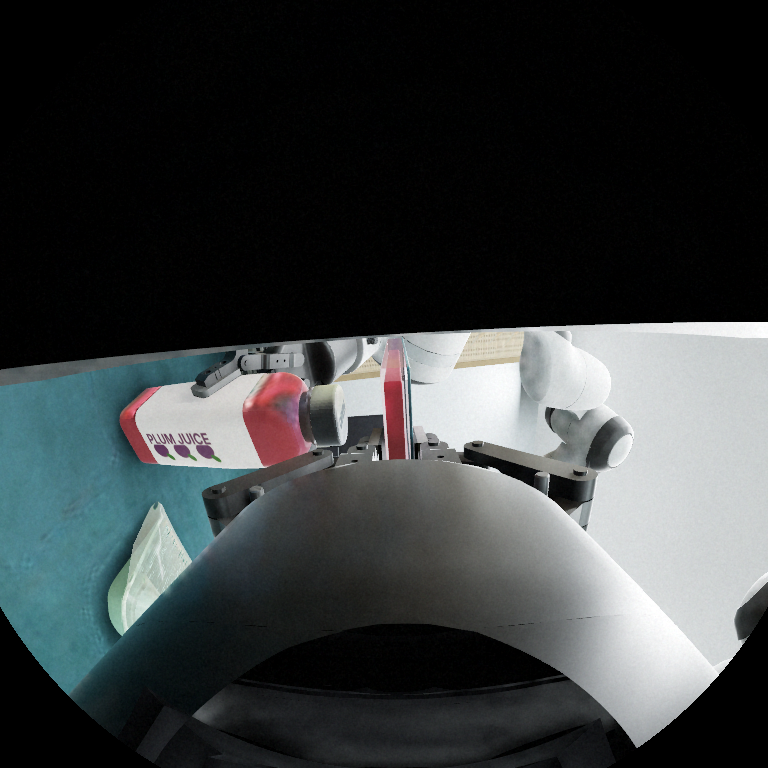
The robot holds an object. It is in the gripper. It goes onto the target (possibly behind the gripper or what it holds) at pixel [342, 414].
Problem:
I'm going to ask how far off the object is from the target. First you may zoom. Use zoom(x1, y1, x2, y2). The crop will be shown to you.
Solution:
zoom(210, 260, 500, 550)
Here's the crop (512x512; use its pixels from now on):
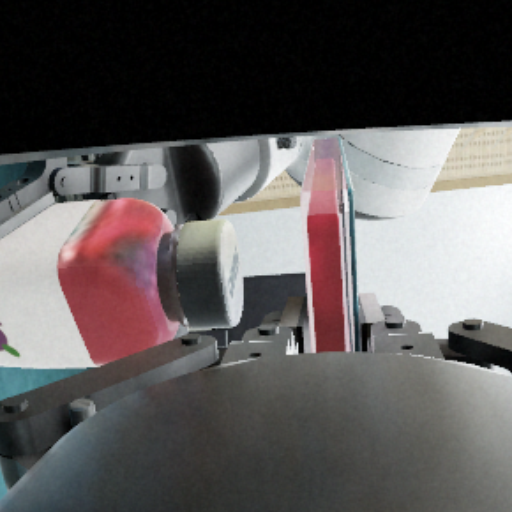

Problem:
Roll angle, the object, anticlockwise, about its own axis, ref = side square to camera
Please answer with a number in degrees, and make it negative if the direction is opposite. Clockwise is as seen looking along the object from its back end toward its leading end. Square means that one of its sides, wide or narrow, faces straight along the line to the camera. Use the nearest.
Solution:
+19.7

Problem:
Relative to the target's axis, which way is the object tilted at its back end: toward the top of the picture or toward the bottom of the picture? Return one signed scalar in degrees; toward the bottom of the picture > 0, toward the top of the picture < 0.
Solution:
+1.3

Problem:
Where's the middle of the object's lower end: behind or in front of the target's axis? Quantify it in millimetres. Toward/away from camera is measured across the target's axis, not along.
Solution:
Can't tell exactly from this view: probably between 9 mm in front and 7 mm behind. I'd look again from closer, or from another side.

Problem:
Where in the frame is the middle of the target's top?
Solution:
(234, 272)

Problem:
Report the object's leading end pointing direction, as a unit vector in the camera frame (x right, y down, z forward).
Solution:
[-1.00, 0.06, 0.05]

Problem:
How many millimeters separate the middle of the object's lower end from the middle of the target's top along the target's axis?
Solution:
32 mm

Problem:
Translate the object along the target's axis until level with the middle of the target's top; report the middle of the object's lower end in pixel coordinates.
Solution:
(234, 273)

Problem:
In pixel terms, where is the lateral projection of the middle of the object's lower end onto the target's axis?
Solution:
(315, 267)
